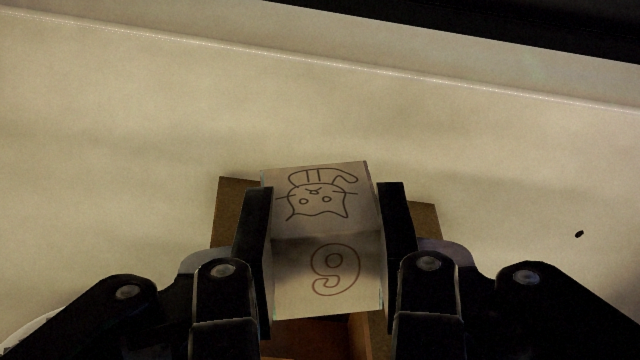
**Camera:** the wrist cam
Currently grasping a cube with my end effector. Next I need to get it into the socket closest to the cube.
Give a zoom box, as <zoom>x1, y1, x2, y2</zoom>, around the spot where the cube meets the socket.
<zoom>130, 90, 400, 360</zoom>
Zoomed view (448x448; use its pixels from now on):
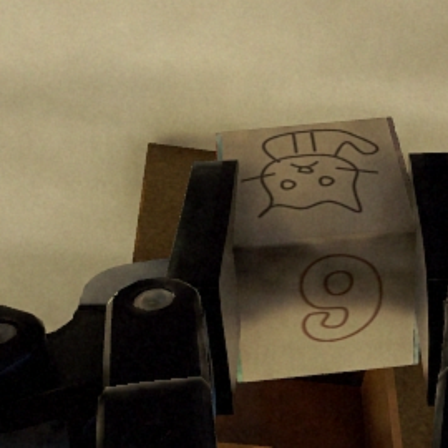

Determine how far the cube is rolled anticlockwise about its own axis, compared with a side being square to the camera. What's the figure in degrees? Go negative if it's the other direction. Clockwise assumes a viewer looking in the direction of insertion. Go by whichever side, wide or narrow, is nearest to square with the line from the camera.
+5

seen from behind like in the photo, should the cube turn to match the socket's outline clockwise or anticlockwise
clockwise

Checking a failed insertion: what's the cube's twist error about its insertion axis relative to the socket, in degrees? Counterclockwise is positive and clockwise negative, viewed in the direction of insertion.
4°

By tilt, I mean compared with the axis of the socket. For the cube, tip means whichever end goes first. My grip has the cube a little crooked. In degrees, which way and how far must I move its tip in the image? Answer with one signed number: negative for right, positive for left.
13°

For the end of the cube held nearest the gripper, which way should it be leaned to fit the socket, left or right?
right

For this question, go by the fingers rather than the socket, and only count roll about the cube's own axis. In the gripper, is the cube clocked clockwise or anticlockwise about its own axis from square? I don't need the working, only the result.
Anticlockwise
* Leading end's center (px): x=318, y=311
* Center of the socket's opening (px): x=302, y=380
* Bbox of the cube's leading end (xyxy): [228, 246, 419, 385]
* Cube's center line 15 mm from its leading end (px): x=315, y=246
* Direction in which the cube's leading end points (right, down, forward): [0.03, 0.80, 0.60]
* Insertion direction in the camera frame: [-0.19, 0.78, 0.60]
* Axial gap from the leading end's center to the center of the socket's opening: 17.7 mm
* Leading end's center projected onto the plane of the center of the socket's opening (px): x=299, y=379
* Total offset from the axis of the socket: 0.5 mm
